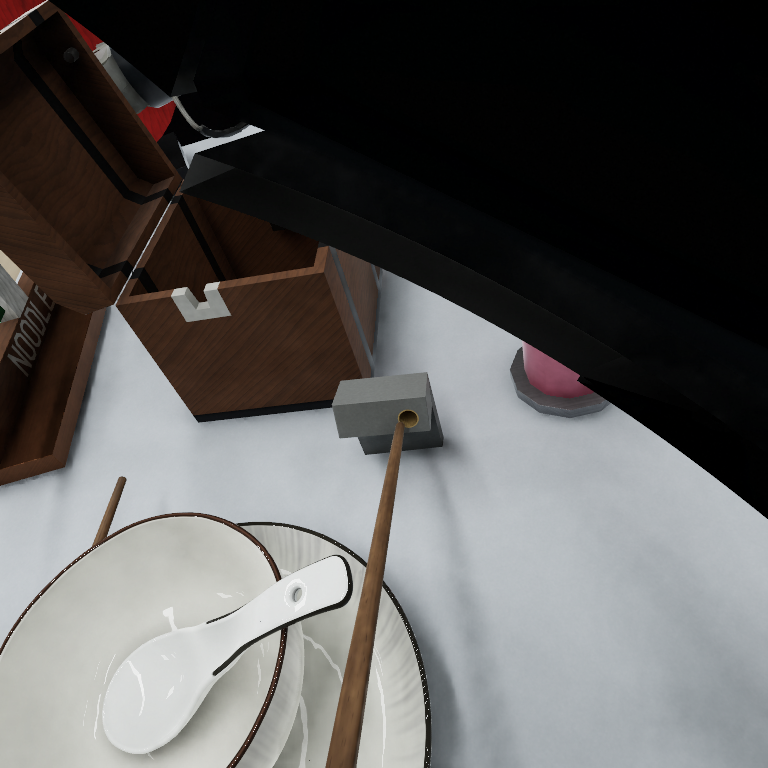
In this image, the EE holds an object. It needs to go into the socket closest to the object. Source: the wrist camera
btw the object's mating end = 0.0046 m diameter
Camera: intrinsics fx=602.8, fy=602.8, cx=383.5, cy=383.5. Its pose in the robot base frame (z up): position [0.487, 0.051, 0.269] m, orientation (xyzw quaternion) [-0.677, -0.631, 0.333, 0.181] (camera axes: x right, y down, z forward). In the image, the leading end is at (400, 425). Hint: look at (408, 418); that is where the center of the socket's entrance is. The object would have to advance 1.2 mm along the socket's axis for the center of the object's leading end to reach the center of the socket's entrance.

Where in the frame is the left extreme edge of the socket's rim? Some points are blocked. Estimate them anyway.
(399, 417)
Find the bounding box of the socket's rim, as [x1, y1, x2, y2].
[399, 410, 417, 426]
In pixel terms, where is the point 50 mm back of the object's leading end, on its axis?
(390, 483)
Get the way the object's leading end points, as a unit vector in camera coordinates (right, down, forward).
[0.11, -0.40, 0.91]
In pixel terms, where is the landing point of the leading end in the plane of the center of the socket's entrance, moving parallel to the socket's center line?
(400, 423)
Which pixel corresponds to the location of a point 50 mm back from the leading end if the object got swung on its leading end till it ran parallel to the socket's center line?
(391, 488)
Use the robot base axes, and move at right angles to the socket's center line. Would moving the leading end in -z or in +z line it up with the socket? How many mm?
+z, 2 mm
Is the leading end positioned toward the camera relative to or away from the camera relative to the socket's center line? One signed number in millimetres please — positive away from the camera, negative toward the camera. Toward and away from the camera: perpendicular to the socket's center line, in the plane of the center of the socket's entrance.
3
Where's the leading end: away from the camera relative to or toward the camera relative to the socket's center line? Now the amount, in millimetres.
Away, 3 mm
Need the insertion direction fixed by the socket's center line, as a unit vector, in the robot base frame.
[-0.93, 0.00, -0.36]
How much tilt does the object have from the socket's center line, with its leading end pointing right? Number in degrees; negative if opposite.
1
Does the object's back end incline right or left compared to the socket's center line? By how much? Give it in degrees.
Left, 1°
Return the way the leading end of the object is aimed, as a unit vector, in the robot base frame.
[-0.91, 0.00, -0.40]
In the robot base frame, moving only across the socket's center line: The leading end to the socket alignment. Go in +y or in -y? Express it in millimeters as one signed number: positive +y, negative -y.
4
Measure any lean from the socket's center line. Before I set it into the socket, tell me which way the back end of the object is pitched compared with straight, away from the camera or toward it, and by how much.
Toward the camera by 3°
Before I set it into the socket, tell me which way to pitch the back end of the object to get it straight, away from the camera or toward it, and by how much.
Away from the camera by 3°
